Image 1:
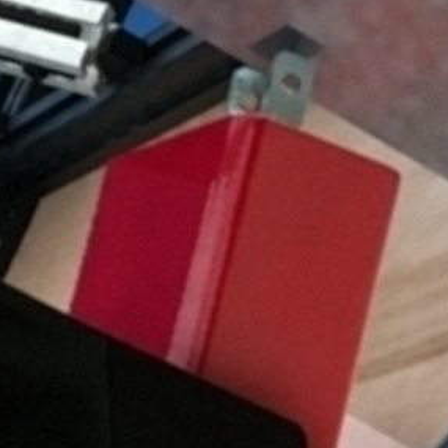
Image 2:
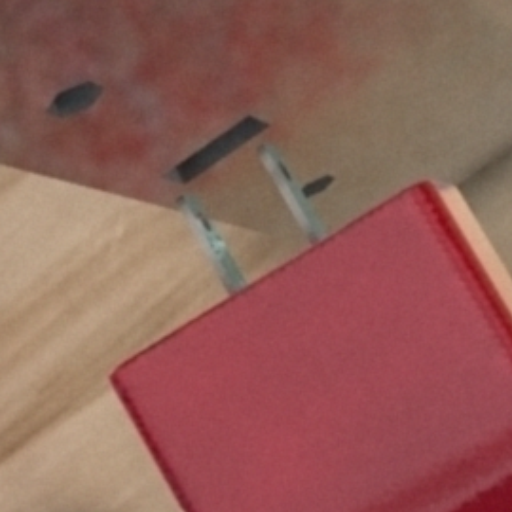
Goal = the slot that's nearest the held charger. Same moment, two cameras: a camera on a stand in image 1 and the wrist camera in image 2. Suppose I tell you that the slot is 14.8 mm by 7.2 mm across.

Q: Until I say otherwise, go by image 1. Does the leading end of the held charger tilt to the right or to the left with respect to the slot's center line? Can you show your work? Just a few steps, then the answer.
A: Leading end at (275, 64)
30 mm back along its center line: (226, 257)
If it were straight, that would be at (197, 243)
The difference has a component of 32.8 px to the right
At about 6.99 px/mm, that's 32.8 / 6.99 = 4.7 mm
Its rear end leans asin(4.7 / 30) = 9° that way, so its leading end points to the left
So: Left
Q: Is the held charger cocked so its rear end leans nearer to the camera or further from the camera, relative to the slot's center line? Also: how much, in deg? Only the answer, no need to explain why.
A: 4° further
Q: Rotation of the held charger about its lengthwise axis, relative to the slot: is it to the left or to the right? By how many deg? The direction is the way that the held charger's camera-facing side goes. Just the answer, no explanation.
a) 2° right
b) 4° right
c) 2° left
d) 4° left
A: b
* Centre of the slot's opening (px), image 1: (286, 47)
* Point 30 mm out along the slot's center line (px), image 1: (209, 225)
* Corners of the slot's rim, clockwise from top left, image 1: (246, 47), (287, 23), (328, 48), (286, 71)
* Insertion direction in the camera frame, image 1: [0.40, -0.86, 0.31]
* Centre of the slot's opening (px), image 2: (215, 151)
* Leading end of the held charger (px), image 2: (224, 170)
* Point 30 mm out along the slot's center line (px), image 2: (320, 347)
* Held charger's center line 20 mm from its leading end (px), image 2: (300, 302)
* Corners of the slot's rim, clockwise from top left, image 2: (159, 177), (248, 115), (271, 125), (184, 185)
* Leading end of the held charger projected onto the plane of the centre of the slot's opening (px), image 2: (213, 151)
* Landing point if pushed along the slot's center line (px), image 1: (284, 46)
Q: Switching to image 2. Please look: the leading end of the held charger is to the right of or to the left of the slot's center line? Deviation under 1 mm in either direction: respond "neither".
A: neither
